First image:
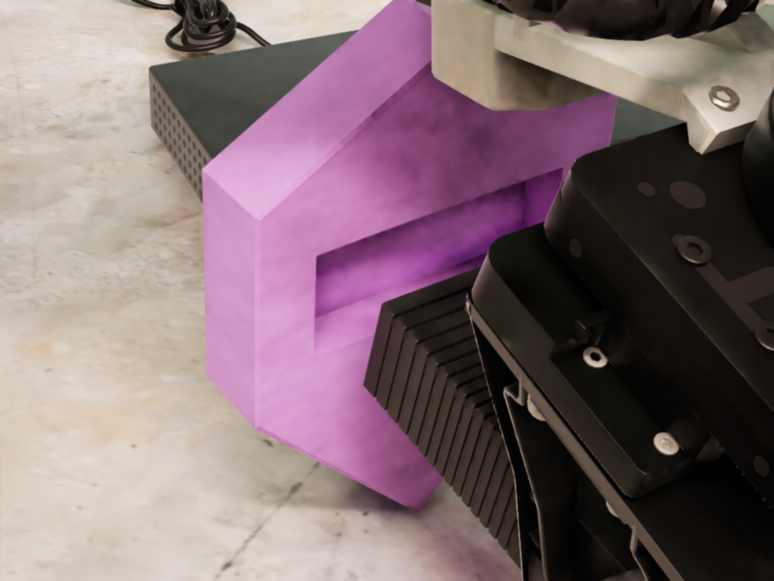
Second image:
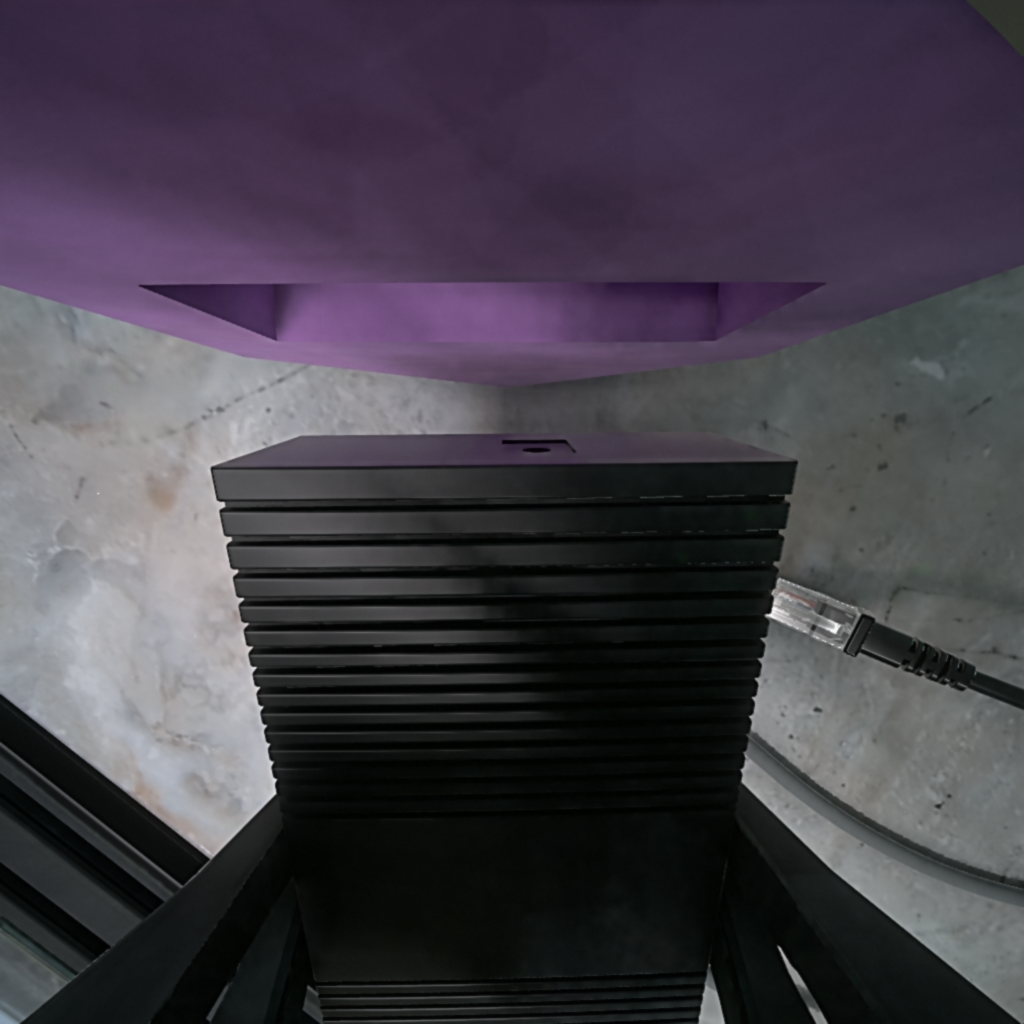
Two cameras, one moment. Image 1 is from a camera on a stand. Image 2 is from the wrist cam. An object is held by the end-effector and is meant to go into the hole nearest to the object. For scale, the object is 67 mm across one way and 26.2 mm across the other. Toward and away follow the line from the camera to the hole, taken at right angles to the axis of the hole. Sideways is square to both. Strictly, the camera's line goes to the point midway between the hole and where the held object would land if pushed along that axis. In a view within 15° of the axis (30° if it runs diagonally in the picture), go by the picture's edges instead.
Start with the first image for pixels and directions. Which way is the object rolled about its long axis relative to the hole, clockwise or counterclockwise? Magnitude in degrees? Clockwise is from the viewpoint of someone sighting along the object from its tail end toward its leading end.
Clockwise, 2°
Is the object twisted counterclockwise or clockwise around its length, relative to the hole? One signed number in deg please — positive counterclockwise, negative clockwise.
-2
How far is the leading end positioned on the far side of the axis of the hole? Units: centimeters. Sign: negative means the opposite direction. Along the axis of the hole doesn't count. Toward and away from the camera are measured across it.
0.29
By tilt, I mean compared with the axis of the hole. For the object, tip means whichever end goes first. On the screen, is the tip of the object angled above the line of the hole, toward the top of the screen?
Yes
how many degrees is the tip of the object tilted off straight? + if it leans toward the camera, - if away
+7°
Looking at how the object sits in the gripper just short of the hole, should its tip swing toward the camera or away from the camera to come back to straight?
Its tip should swing 7° away from the camera.
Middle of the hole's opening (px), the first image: (441, 260)
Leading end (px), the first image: (492, 299)
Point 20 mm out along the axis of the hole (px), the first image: (494, 305)
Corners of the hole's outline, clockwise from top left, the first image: (316, 254), (563, 165), (550, 264), (313, 358)
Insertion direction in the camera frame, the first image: [-0.58, -0.51, 0.64]
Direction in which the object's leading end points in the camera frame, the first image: [-0.57, -0.62, 0.54]
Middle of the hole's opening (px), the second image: (487, 319)
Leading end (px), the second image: (506, 445)
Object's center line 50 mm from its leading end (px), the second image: (509, 737)
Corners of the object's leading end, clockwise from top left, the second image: (206, 467), (301, 435), (707, 431), (801, 460)
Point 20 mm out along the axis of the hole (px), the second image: (487, 473)
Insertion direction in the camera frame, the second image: [0.00, -0.99, -0.15]
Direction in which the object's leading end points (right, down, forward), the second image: [-0.01, -0.95, -0.30]
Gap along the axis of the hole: 1.63 cm
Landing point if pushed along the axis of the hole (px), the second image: (506, 322)
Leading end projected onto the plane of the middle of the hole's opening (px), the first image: (449, 262)
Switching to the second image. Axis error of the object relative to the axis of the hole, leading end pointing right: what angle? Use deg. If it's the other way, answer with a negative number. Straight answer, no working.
-1
